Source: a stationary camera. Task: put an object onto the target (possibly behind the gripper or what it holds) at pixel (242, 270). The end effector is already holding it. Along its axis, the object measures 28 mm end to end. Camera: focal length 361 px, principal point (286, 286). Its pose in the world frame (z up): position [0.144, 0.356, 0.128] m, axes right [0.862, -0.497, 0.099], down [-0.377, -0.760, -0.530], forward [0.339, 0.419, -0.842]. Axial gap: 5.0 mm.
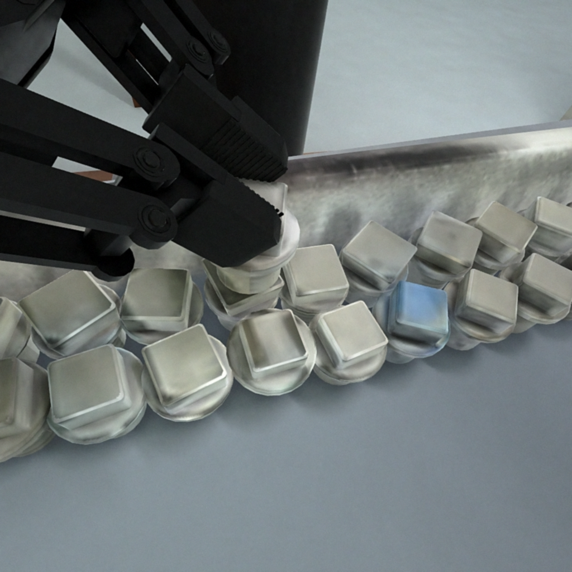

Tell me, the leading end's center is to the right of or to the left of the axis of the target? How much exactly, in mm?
Right, 2.0 mm
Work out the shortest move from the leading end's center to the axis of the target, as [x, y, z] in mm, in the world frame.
[-0.7, 3.1, 0.0]
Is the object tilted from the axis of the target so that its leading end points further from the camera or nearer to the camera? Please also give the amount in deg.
0.0°
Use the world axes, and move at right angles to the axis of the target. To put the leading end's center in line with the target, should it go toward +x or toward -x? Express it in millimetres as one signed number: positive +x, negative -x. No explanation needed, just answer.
-0.7
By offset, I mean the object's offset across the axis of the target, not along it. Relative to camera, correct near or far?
Far
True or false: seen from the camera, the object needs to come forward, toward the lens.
False
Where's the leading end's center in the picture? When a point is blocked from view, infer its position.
(248, 268)
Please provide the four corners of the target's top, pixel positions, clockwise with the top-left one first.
(198, 258), (256, 237), (286, 283), (226, 309)
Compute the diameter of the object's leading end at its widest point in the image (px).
64 px
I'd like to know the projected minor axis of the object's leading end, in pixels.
52 px
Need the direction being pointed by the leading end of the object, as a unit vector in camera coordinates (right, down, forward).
[-0.10, 0.53, 0.84]
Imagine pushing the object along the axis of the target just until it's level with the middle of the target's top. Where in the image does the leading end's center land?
(248, 277)
